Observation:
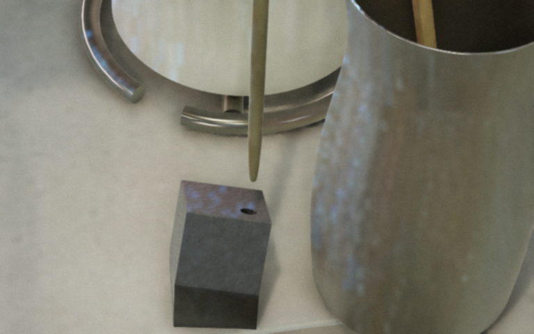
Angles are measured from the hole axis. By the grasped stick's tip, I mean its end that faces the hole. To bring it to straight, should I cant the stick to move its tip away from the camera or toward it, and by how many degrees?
Tip toward the camera, 19.7°
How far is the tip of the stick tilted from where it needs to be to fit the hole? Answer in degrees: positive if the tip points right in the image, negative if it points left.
+6.1°
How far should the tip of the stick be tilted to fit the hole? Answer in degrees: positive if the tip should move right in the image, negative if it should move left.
-6.1°
